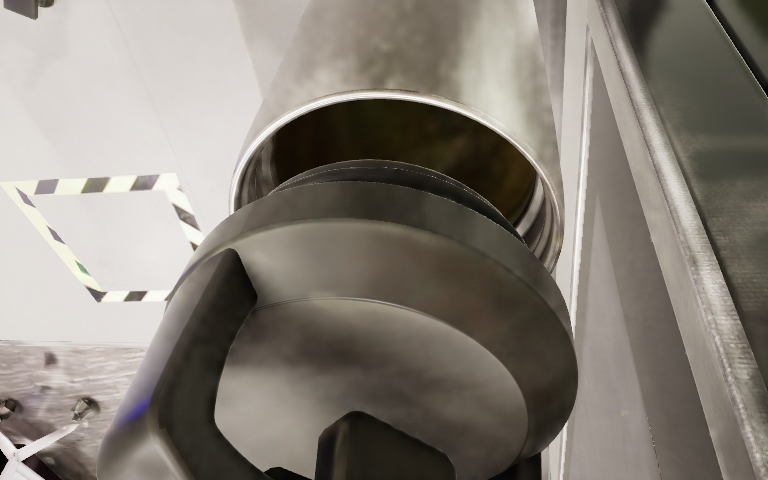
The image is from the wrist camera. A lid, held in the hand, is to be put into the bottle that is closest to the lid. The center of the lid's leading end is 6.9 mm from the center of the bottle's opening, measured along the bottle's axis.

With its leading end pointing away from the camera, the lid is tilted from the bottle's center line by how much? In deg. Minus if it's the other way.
6
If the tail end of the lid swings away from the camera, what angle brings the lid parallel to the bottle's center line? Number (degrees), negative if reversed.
6
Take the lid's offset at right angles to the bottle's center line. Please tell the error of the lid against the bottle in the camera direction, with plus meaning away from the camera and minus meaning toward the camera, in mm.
+5.6 mm
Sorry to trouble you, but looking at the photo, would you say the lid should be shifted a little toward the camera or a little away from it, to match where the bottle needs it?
toward
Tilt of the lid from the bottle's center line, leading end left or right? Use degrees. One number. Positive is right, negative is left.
1
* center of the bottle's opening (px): [391, 238]
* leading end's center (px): [383, 277]
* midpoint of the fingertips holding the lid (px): [345, 470]
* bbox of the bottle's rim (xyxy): [236, 100, 554, 333]
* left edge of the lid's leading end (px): [245, 255]
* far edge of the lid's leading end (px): [370, 367]
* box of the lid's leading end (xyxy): [245, 155, 527, 369]
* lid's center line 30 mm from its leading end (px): [363, 388]
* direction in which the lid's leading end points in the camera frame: [0.12, -0.62, 0.77]
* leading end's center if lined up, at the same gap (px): [388, 260]
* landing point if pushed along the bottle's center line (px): [387, 255]
